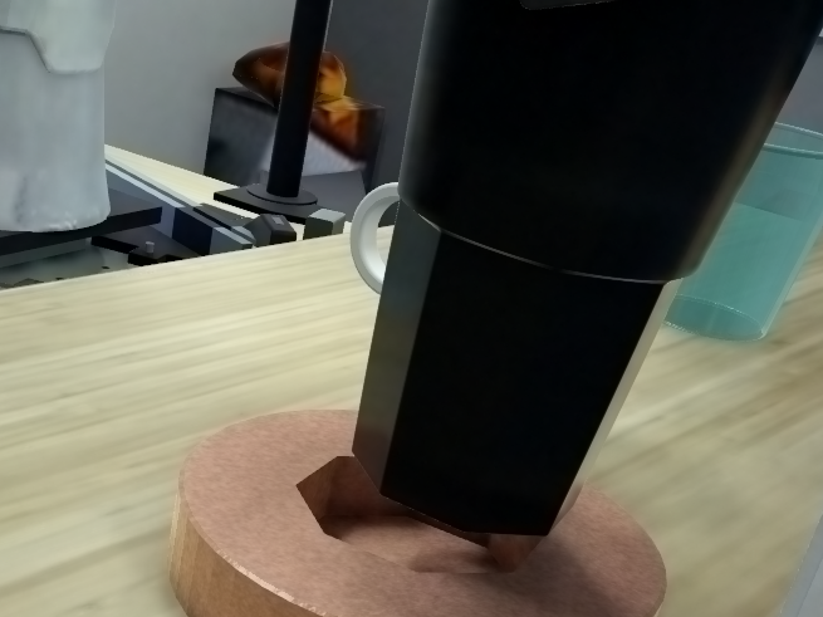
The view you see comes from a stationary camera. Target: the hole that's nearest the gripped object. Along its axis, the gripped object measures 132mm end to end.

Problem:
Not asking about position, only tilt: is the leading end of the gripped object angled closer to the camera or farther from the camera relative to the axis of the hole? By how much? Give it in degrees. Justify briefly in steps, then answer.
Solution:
If it were straight, the gripped object would be seen about 66° from end-on
It's seen about 65° from end-on
Its rear end leans 66 - 65 = 1° closer to the camera, so its leading end points farther from the camera
=> farther, 1 degree

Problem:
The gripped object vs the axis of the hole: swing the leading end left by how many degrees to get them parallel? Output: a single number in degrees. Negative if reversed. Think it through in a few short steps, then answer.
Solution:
Leading end at (461, 479)
50 mm back along its center line: (526, 282)
If it were straight, that would be at (514, 278)
The difference has a component of 12.2 px right
At about 4.66 px/mm, that's 12.2 / 4.66 = 2.6 mm
Its rear end leans asin(2.6 / 50) = 3° that way, so its leading end points left
=> -3

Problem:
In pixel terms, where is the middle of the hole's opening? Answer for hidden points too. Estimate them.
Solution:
(419, 510)

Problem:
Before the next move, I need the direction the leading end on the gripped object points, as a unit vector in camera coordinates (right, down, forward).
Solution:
[-0.18, 0.86, 0.47]

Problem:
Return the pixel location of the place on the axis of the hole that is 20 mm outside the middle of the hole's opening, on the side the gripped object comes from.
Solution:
(437, 436)

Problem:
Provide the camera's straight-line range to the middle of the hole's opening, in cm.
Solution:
30.5 cm

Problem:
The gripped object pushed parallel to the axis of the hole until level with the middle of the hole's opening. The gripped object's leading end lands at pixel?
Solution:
(451, 516)

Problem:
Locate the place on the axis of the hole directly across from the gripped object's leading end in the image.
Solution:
(428, 472)
